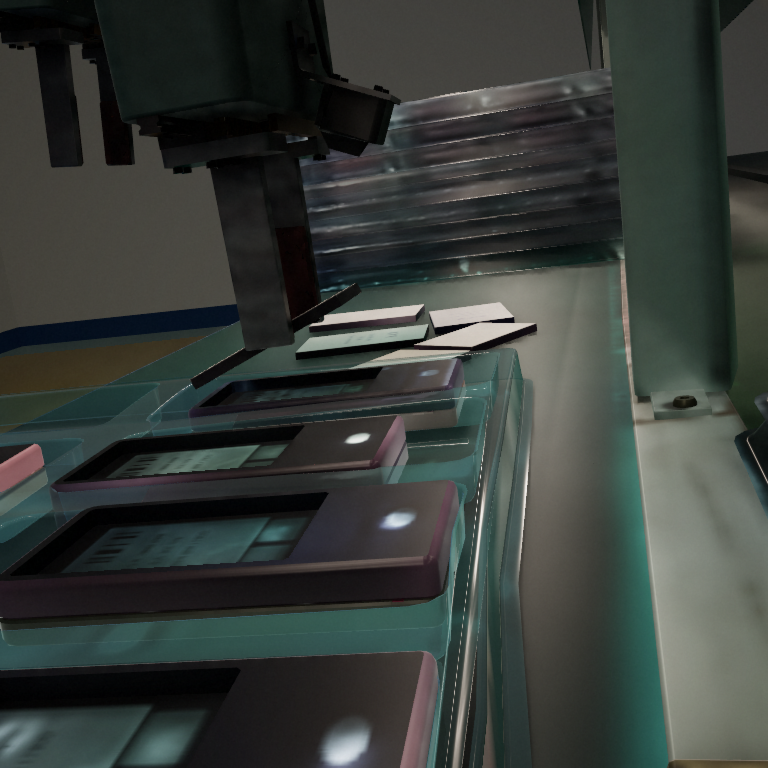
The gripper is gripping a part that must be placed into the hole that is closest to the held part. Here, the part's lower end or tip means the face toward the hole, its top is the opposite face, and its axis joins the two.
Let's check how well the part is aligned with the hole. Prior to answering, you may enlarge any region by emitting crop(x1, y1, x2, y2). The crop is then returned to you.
crop(110, 210, 470, 570)
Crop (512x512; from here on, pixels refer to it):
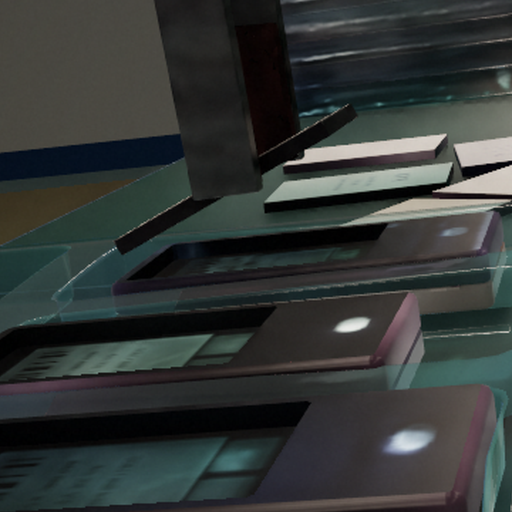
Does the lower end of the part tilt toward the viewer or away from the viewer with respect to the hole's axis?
Toward
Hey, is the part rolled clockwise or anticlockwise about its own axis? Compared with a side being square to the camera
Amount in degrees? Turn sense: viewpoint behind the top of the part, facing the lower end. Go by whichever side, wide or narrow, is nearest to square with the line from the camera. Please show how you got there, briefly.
Across its lower end, its midline runs from (147, 239) to (345, 125)
Square to the camera, that would run from (139, 244) to (347, 123)
So it's rolled about 18° clockwise
Answer: Clockwise, 18 deg
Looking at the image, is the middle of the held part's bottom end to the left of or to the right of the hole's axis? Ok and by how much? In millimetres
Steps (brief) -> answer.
Lower end at (243, 184), hole at (262, 251)
Gap along the axis ≈ 21.8 mm
Pushed straight in, it lands at (255, 259)
Its miss has a component of 7.3 px to the left
Scale that way ≈ 3.51 px/mm
Offset = 7.3 / 3.51 = 2.1 mm
Answer: Left, 2.1 mm
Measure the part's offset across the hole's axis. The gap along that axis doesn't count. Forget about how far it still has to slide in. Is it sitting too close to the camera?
Yes
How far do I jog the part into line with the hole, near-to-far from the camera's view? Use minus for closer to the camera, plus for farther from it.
+10.0 mm
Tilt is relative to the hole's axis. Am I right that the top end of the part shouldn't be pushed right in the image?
No
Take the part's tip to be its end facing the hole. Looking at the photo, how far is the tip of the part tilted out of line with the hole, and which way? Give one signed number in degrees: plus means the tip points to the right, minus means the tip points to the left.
22°
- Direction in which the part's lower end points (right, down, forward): [0.50, 0.86, 0.11]
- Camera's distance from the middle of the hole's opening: 38.8 cm
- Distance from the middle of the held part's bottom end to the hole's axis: 10.2 mm
